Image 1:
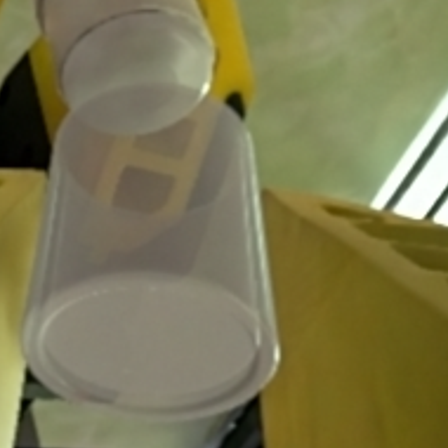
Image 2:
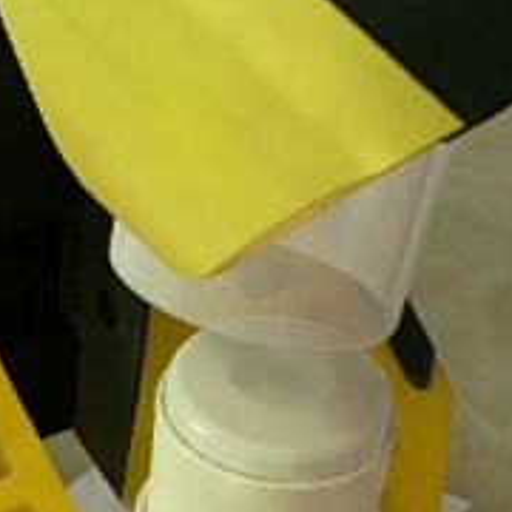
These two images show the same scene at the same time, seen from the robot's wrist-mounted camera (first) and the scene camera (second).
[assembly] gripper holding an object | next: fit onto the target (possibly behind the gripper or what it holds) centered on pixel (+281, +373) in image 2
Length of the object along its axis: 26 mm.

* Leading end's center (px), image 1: (153, 153)
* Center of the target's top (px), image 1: (143, 88)
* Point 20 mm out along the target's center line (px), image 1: (185, 214)
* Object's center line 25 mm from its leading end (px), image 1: (147, 344)
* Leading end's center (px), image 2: (255, 286)
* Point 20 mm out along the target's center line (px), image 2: (309, 175)
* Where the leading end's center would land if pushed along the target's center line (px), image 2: (247, 357)
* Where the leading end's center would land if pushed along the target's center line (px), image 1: (139, 108)
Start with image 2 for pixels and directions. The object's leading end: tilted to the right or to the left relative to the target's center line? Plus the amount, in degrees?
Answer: Left, 7°
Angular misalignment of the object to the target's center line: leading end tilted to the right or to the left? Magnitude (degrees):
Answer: Left, 7°
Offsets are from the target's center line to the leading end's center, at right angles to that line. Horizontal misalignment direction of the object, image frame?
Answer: left
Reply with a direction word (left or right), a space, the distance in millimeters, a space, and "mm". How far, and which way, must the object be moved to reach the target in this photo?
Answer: right 3.3 mm
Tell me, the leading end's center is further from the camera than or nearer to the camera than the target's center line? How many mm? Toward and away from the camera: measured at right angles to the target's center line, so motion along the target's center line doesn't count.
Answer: Further, 1.7 mm
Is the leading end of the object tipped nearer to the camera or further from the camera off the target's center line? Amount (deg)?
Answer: Nearer, 14°
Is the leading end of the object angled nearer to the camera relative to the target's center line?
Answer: Yes
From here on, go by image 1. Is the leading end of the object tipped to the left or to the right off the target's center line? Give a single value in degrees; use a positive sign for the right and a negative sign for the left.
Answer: +15
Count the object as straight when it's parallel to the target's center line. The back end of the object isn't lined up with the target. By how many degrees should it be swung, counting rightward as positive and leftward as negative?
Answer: +15°
